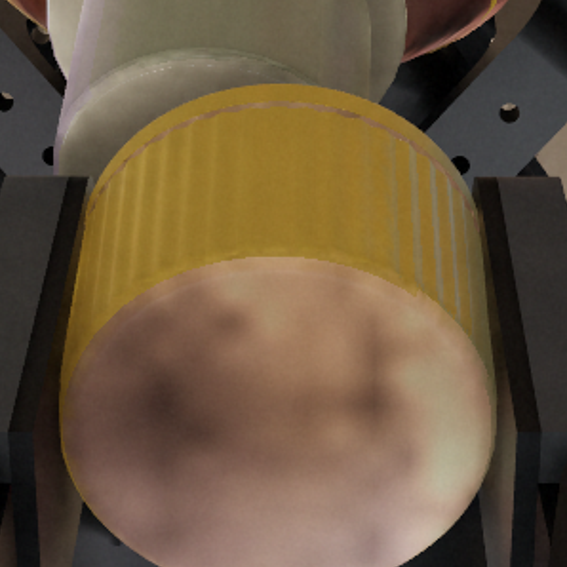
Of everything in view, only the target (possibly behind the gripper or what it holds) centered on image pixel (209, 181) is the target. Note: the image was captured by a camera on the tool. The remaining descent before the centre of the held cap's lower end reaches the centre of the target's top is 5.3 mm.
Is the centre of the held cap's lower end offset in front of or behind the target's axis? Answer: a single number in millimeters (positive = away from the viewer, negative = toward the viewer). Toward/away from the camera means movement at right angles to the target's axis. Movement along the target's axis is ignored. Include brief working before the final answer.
Leading end at (281, 255), target at (209, 181)
Gap along the axis ≈ 5.3 mm
Pushed straight on, it lands at (284, 212)
Its miss has a component of 24.0 px away from the viewer
Scale that way ≈ 9.36 px/mm
Offset = 24.0 / 9.36 = 2.6 mm
Answer: 2.6
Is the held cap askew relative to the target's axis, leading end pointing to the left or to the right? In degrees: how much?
Left, 1°
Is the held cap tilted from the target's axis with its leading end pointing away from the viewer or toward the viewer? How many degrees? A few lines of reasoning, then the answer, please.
Leading end at (281, 255)
20 mm back along its center line: (277, 416)
If it were straight, that would be at (268, 442)
The difference has a component of 25.3 px toward the viewer
At about 9.73 px/mm, that's 25.3 / 9.73 = 2.6 mm
Its back end leans asin(2.6 / 20) = 7° that way, so its leading end points away from the viewer
Answer: Away, 7°
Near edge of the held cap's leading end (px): (298, 82)
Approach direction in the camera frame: [0.03, -0.58, 0.81]
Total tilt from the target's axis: 8°
